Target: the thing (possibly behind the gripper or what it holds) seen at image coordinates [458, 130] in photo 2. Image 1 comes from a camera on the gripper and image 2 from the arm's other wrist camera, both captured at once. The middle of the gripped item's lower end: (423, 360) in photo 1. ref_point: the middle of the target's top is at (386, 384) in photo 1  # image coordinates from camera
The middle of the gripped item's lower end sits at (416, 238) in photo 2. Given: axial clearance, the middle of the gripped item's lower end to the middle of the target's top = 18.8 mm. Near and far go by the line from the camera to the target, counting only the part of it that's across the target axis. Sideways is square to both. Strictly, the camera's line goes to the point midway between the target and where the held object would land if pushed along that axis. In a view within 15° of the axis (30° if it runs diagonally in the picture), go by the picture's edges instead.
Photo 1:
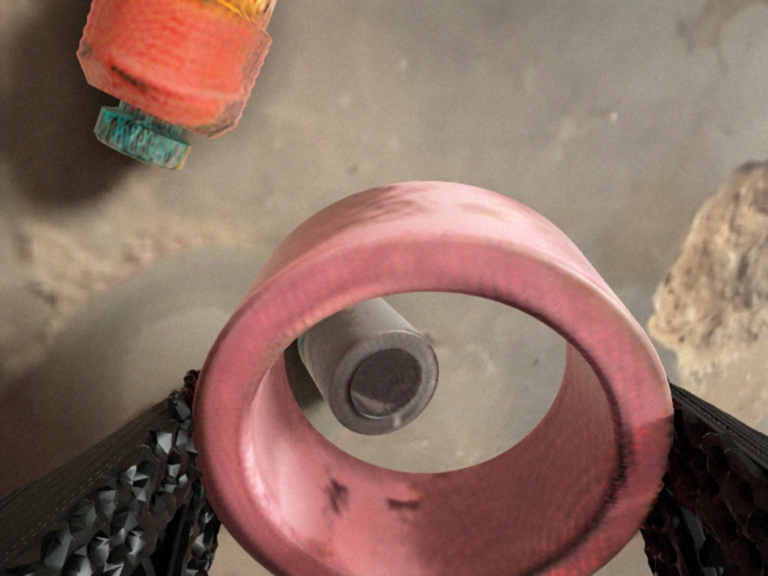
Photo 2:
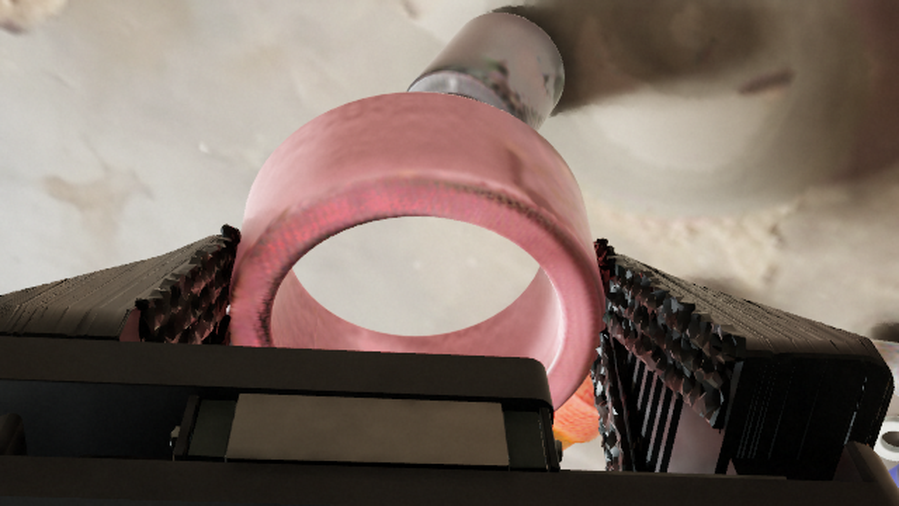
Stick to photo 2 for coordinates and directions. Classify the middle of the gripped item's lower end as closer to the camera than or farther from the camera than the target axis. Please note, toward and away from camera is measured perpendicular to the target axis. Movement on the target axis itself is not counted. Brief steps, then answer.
Photo 2: leading end at (416, 238), target at (458, 130)
Photo 1: leading end at (423, 360), target at (386, 384)
Let g be the gap along the axis, d the offset away from photo 2's camera, and s the offset to the right in photo 2
s ≈ 6.3 mm
In photo 2 it looks 22.6 mm out along the axis: 0.62 g + 0.78 d - 0.02 s = 22.6
In photo 1 it looks 0.9 mm out along the axis: 0.6 g - 0.44 d - 0.67 s = 0.9
Solving: g = 18.9 mm, d = 14.1 mm
=> Farther
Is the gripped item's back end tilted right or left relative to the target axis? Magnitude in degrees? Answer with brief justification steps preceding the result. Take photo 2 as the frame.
Leading end at (416, 238)
20 mm back along its center line: (416, 302)
If it were straight, that would be at (373, 297)
The difference has a component of 37.9 px right
At about 5.22 px/mm, that's 37.9 / 5.22 = 7.3 mm
Its back end leans asin(7.3 / 20) = 21° that way, so its leading end points left
=> 21° right
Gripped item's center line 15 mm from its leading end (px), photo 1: (425, 406)
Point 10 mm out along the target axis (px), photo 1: (404, 406)
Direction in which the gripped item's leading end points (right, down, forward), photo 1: [0.04, -0.40, 0.92]
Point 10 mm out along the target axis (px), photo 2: (439, 155)
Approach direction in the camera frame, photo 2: [0.39, -0.58, 0.72]
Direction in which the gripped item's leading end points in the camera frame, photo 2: [-0.03, -0.63, 0.78]
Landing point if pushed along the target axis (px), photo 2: (451, 189)
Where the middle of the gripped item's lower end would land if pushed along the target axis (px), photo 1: (386, 323)
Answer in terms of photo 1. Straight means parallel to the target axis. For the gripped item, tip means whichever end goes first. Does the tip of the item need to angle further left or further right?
Further left
